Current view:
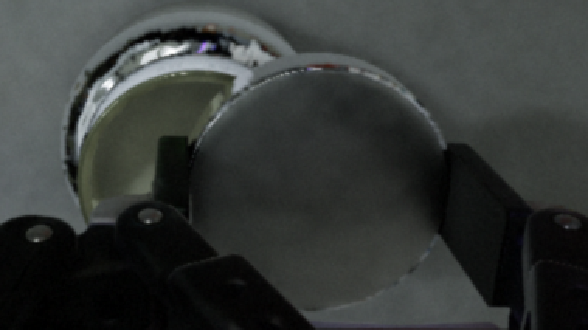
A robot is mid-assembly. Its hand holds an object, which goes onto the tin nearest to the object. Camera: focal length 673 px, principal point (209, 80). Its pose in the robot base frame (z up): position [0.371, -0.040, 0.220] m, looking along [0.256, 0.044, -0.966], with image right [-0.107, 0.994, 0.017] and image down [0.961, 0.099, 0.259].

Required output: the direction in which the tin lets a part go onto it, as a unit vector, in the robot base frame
[0.00, 0.00, -1.00]
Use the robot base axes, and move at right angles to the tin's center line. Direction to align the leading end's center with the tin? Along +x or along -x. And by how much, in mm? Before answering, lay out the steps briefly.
Move right ≈ -28.7 mm, along [-0.30, 0.95, 0.00]
Move farther from the camera ≈ -2.2 mm, along [0.95, 0.30, 0.00]
x: -28.7 × -0.3 + -2.2 × 0.95 = 6.5 mm
Final answer: +x, 6.5 mm
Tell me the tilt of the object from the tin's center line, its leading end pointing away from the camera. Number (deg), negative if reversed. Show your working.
If it were straight, the object would be seen about 25° from end-on
It's seen about 26° from end-on
Its back end leans 26 - 25 = 1° farther from the camera, so its leading end points closer to the camera
Final answer: -1
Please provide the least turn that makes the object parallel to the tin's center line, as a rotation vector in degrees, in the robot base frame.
[0, -1, 0]
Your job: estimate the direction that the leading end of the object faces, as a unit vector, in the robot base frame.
[-0.02, 0.00, -1.00]
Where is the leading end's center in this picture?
(310, 174)
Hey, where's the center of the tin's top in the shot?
(196, 187)
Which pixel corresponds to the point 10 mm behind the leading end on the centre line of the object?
(316, 192)
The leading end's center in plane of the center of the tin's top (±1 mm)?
yes
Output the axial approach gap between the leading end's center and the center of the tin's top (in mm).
0.7 mm
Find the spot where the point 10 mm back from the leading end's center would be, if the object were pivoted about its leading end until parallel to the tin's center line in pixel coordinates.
(316, 191)
